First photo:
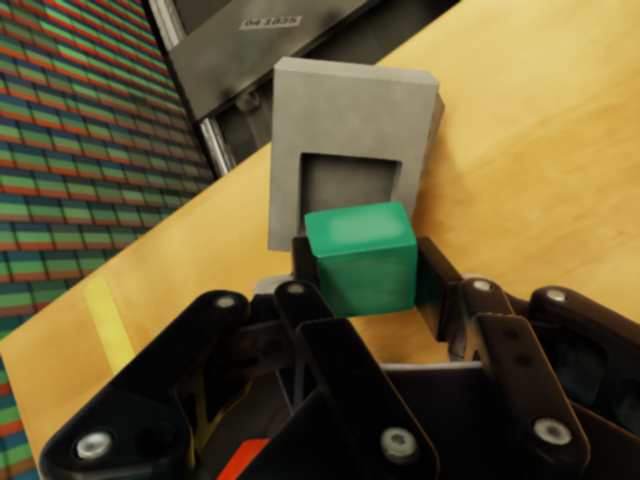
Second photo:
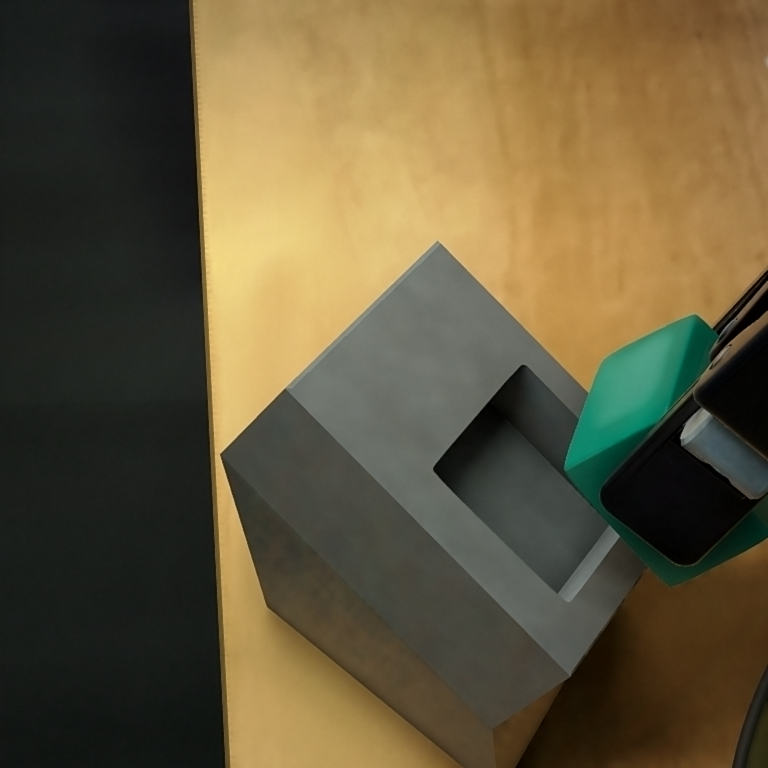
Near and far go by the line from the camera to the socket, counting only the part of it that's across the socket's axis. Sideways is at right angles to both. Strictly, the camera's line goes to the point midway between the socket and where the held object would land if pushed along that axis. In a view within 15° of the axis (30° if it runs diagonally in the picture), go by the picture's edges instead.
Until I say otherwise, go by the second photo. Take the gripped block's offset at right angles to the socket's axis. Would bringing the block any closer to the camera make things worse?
No
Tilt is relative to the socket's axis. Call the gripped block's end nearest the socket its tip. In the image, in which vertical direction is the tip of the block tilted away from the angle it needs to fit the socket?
Up
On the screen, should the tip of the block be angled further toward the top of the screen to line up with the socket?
No
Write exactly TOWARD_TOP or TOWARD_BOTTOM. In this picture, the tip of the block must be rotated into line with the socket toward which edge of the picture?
TOWARD_BOTTOM
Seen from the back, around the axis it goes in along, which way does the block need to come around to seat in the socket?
Clockwise
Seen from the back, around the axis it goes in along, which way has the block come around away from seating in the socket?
Counterclockwise
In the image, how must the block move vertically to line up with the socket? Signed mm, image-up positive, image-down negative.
+9.4 mm
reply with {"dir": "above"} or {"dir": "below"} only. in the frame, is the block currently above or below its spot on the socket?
{"dir": "below"}
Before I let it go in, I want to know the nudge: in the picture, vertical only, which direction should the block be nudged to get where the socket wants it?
Up
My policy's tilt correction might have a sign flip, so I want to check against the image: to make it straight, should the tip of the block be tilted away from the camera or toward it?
The tip should be tilted away from the camera.
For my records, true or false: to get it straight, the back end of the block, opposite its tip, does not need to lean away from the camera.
True
